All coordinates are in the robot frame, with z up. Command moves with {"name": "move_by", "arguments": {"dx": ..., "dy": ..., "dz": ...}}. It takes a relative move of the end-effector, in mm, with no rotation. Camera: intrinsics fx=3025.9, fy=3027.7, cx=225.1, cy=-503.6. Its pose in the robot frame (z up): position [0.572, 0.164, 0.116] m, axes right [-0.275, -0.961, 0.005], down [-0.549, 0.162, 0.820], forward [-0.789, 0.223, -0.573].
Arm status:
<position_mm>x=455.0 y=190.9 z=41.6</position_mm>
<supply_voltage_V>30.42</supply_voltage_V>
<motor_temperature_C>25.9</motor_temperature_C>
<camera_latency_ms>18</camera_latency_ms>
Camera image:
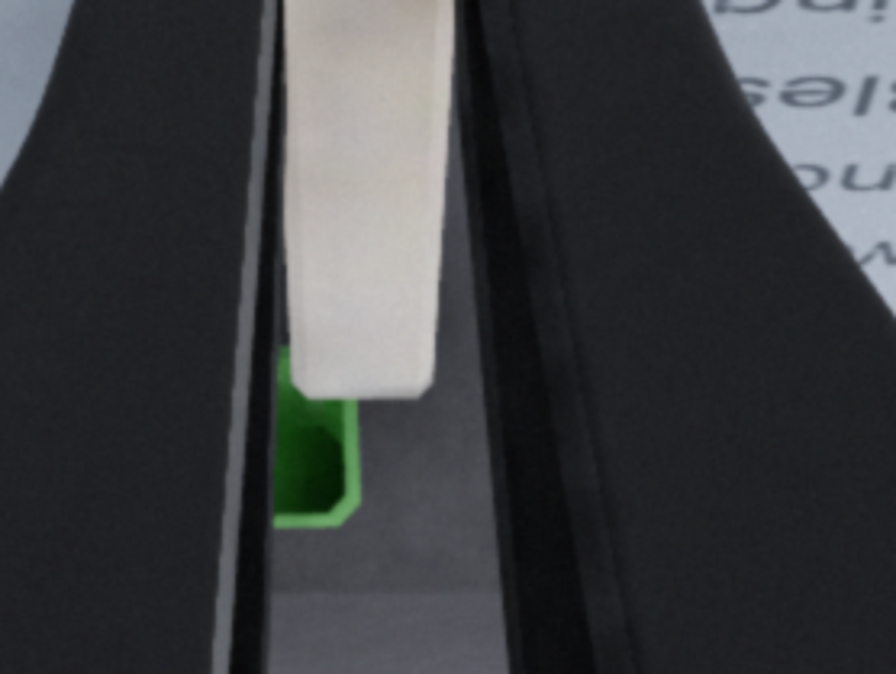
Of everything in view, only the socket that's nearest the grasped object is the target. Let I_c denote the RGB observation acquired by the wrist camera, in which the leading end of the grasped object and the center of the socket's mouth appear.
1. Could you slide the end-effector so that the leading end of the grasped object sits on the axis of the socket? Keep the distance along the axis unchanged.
{"name": "move_by", "arguments": {"dx": 1.8, "dy": 6.9, "dz": 2.4}}
